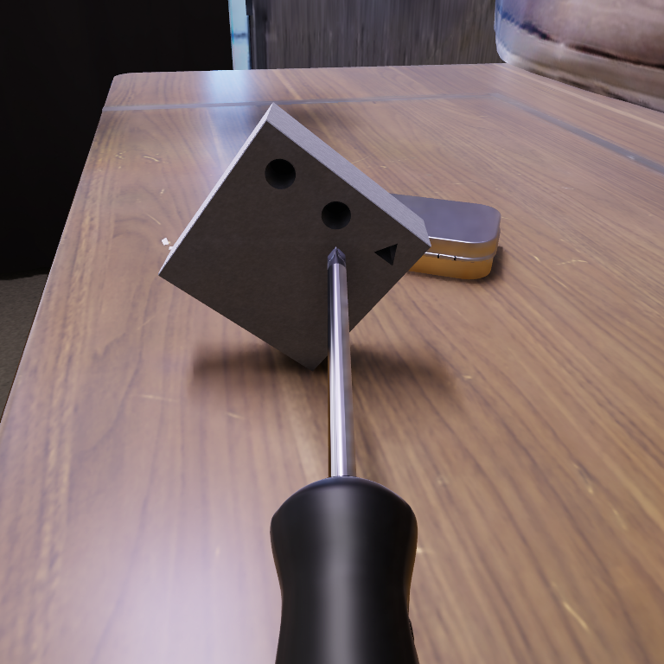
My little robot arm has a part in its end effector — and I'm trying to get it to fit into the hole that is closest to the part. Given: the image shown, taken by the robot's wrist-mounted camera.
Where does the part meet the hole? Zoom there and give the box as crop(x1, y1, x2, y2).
crop(280, 200, 390, 310)
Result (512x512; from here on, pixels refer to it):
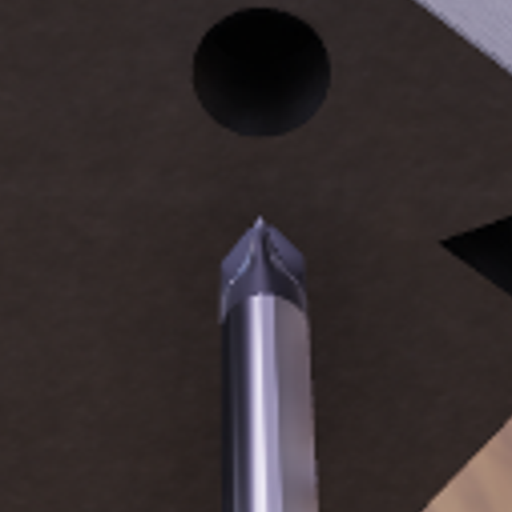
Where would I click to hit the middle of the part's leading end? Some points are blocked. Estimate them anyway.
[261, 228]
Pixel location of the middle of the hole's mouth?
[261, 73]
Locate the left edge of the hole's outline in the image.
[191, 73]
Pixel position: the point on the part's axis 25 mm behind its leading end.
[265, 421]
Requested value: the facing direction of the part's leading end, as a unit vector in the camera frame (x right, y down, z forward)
[-0.01, -0.61, 0.79]
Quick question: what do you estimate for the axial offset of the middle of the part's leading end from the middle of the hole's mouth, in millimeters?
23.9 mm
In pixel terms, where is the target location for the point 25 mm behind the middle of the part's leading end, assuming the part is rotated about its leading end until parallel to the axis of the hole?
[261, 393]
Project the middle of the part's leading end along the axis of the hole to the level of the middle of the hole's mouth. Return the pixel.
[262, 100]
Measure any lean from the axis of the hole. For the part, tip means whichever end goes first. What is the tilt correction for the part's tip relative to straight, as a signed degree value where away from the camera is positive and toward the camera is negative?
+5°
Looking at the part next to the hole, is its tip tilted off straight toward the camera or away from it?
Its tip is tilted off toward the camera.
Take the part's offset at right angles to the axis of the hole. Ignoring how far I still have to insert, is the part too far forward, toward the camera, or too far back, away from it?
It's too far back.
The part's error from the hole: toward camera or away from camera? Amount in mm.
Away from camera, 2.3 mm.
